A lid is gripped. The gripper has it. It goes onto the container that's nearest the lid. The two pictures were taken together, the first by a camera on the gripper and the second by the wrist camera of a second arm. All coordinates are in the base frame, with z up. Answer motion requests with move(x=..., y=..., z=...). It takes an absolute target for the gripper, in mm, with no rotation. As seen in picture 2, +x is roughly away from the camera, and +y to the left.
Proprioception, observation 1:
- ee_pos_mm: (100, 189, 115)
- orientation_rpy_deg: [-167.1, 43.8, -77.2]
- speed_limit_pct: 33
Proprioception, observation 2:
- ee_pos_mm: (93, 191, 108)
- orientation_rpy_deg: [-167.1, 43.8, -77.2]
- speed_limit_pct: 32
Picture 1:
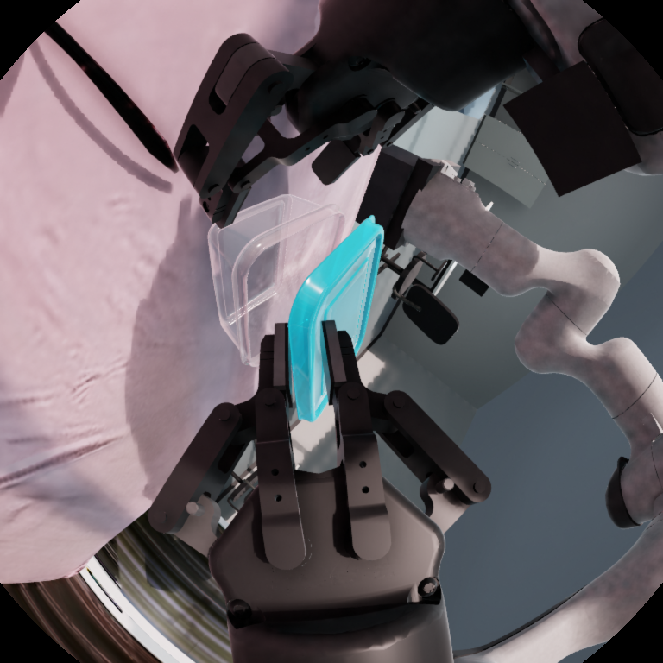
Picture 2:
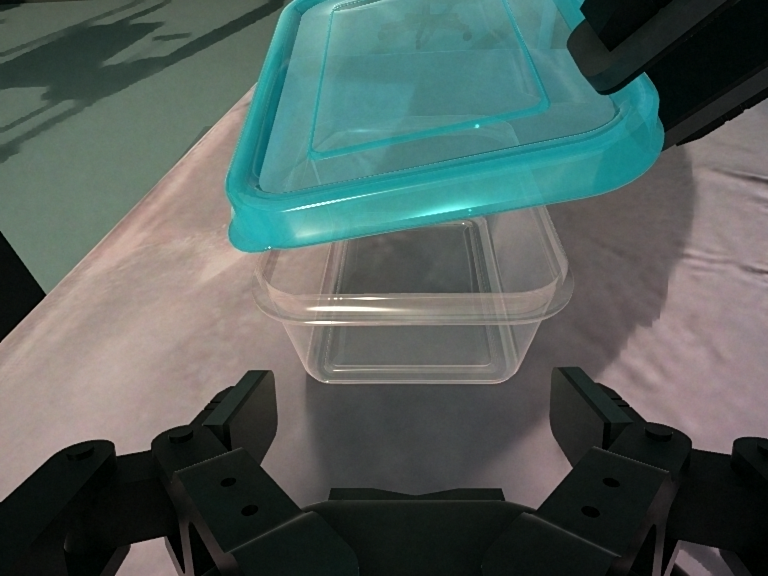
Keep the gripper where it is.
move(x=93, y=191, z=108)
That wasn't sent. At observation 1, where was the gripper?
(100, 189, 115)
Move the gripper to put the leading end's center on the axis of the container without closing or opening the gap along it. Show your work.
Now at (93, 191, 108)
Move by (4, 4, 0)
x: 93 + 4 = 97
y: 191 + 4 = 195
z: 108 + 0 = 108
Answer: move(x=97, y=195, z=108)
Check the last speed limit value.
32%
